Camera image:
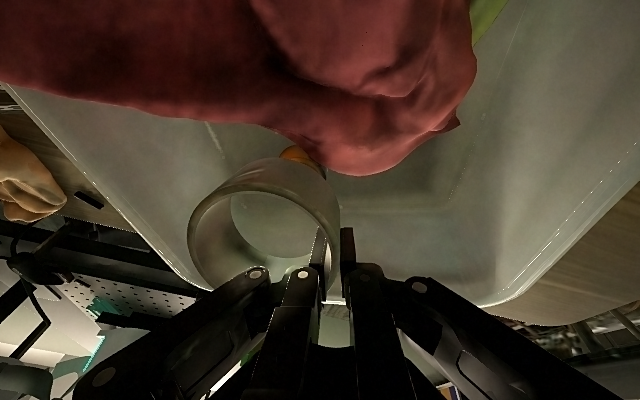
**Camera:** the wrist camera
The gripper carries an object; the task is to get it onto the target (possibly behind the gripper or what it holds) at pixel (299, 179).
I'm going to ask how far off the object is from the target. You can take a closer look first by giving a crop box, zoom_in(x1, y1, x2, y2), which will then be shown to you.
zoom_in(190, 130, 370, 310)
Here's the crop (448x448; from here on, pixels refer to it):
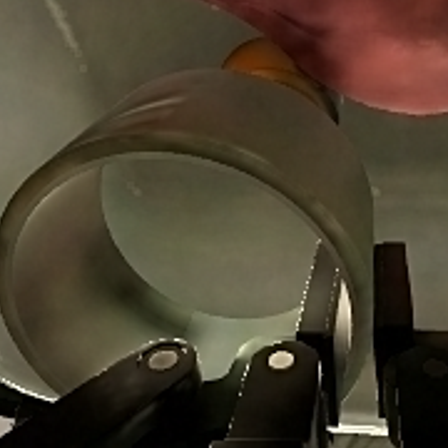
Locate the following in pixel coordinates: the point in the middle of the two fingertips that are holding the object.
[361, 273]
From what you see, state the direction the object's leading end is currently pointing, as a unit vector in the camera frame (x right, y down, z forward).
[0.08, -0.44, 0.90]
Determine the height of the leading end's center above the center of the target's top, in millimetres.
46.6 mm
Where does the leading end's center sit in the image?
[228, 214]
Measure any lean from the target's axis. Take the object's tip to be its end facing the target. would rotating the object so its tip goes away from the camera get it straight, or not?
no
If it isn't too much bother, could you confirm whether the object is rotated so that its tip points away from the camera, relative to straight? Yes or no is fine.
Yes
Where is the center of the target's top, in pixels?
[271, 123]
